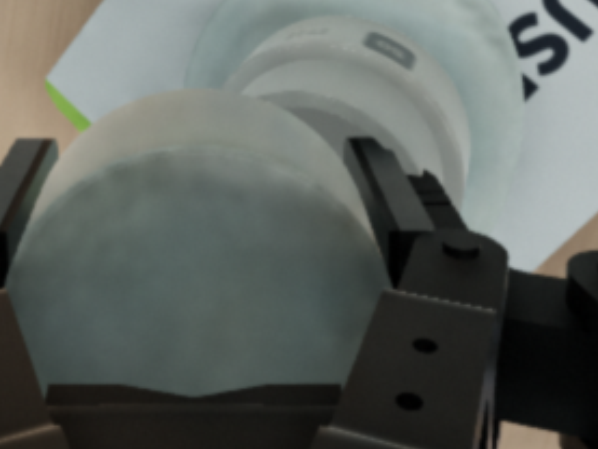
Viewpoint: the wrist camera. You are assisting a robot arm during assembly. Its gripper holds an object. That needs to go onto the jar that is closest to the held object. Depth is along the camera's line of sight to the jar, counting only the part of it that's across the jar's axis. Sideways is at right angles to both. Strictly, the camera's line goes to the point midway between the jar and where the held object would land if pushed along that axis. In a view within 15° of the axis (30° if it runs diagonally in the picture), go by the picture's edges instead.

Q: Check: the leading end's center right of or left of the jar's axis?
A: Left
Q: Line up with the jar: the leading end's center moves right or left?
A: Right
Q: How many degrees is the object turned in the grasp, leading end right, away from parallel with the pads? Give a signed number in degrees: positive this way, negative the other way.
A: 0
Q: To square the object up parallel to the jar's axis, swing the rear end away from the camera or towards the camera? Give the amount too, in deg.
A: Away, 10 degrees
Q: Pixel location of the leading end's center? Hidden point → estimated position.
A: (199, 251)
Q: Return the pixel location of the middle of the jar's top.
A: (305, 211)
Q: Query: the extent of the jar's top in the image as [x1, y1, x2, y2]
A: [188, 91, 433, 328]
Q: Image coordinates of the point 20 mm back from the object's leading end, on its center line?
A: (198, 325)
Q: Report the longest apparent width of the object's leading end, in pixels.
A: 339 px
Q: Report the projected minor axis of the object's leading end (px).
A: 316 px
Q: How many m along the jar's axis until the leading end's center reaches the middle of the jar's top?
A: 0.0226 m
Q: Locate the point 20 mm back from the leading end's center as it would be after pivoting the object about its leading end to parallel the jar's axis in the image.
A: (151, 322)
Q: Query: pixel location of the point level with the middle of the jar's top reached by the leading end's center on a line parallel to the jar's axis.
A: (241, 189)
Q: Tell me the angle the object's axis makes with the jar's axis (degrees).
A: 19 degrees
